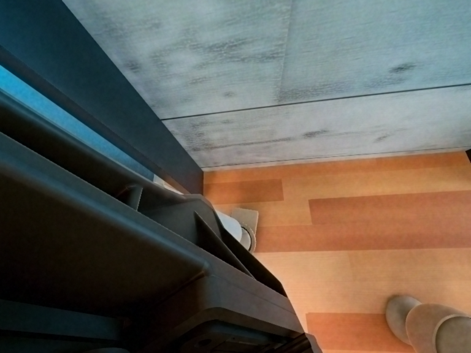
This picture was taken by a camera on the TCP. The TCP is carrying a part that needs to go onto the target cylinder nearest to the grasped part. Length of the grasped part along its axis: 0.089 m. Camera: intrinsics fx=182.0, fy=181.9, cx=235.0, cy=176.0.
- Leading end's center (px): (227, 233)
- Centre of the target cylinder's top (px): (233, 241)
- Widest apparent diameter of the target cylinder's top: 33 px
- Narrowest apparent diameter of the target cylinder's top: 31 px
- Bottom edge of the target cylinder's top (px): (233, 258)
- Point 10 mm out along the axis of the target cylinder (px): (232, 241)
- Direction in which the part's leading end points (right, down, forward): [0.43, 0.40, 0.81]
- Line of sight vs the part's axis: 29°

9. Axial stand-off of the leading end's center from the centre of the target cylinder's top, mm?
Unclear from nearly end-on: about 0 to 13 mm. A side view would help.
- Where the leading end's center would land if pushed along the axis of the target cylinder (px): (228, 233)

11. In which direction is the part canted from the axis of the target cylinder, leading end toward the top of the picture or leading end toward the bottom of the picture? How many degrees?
Can't tell exactly from this view: somewhere between 18° up and 36° down. A closer look or another angle would help.

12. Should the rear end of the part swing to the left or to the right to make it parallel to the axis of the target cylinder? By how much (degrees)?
Unclear from this view: probably between 21° left and 33° right. A closer look or another angle would help.

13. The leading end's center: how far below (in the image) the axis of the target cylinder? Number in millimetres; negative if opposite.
-6.9
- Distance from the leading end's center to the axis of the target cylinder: 8.4 mm
